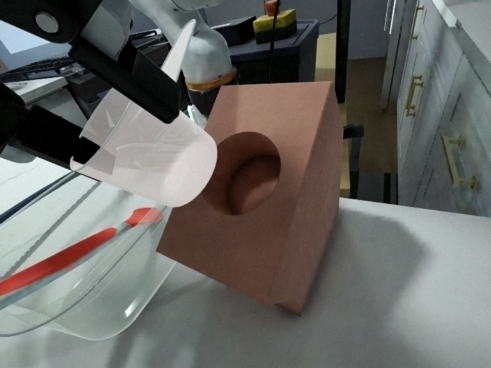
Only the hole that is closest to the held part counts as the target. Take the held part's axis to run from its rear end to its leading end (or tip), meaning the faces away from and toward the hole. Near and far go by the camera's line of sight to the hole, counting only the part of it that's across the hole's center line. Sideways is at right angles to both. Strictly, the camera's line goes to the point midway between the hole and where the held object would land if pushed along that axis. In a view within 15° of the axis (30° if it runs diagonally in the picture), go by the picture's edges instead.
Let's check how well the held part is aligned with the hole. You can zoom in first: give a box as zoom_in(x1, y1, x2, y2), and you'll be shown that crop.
zoom_in(20, 20, 320, 320)
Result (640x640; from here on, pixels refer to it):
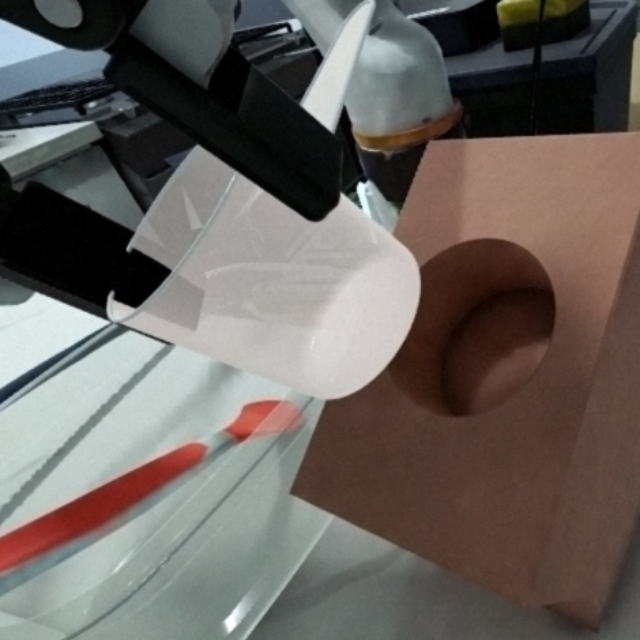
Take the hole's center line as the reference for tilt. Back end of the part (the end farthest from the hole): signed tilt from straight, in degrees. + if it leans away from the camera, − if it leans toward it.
13°
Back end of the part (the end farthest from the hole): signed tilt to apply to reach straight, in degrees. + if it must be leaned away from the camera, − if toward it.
-13°
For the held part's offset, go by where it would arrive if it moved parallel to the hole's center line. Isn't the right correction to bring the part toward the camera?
Yes
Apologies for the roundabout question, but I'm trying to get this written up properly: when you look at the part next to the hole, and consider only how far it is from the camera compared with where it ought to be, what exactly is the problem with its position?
It's too far from the camera
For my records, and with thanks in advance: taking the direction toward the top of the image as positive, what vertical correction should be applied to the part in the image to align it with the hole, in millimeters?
+14.1 mm
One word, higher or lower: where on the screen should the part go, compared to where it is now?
higher
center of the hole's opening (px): [463, 323]
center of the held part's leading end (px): [362, 322]
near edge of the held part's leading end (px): [401, 353]
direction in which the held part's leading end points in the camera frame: [0.60, 0.41, 0.68]
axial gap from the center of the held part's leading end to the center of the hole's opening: 6.3 mm
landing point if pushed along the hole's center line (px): [377, 331]
